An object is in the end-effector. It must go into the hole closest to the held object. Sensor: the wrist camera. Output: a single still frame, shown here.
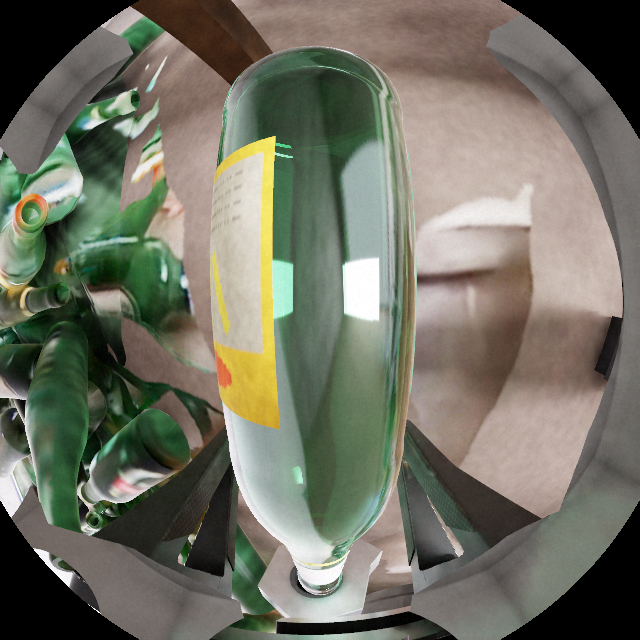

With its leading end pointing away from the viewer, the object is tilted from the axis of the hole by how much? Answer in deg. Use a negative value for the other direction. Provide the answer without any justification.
0

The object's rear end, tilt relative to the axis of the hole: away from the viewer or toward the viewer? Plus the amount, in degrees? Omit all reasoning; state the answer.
0 deg

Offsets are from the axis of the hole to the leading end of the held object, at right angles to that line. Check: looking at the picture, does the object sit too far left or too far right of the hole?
Too far right

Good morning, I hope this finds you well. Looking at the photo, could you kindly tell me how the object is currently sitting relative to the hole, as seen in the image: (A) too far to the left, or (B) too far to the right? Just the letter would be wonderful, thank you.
B

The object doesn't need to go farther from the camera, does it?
Yes, it does.

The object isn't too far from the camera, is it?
No, it isn't.
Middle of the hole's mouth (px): (316, 577)
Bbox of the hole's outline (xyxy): [294, 561, 338, 594]
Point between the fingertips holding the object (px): (316, 434)
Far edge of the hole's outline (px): (315, 561)
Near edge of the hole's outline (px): (317, 594)
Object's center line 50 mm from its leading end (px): (319, 550)
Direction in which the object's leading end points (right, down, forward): [0.01, 0.99, 0.13]
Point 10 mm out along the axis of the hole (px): (316, 572)
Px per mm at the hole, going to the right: 1.4
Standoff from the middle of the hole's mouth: 0.7 mm
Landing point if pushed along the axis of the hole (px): (320, 581)
